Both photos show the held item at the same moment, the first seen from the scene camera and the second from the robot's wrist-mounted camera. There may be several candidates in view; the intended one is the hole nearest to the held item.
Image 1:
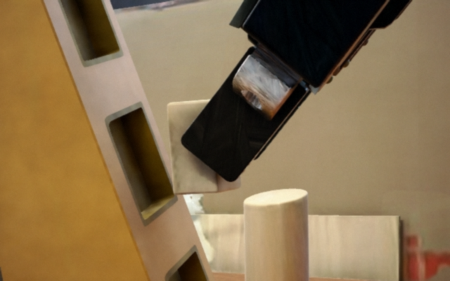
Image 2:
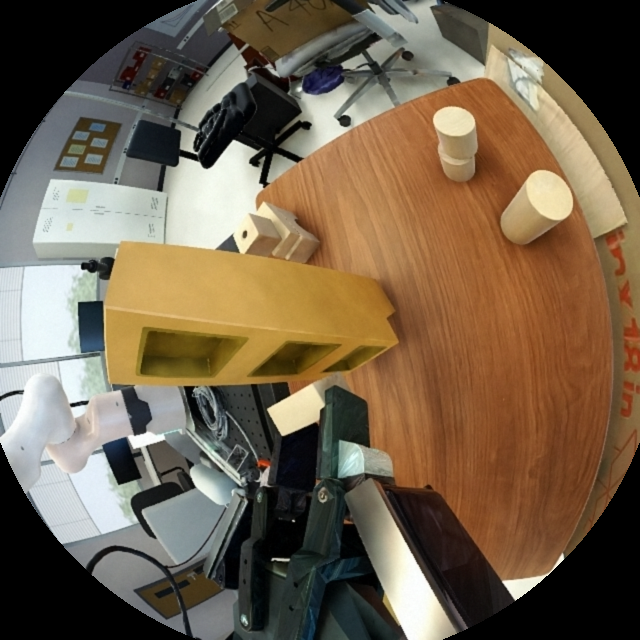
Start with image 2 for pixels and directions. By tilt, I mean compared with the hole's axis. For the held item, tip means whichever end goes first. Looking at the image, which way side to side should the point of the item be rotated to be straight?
Right
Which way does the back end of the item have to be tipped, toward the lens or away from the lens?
Toward the lens
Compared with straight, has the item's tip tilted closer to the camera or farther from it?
Closer to the camera.
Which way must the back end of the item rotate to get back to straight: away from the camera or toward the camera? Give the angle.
Toward the camera, 10°
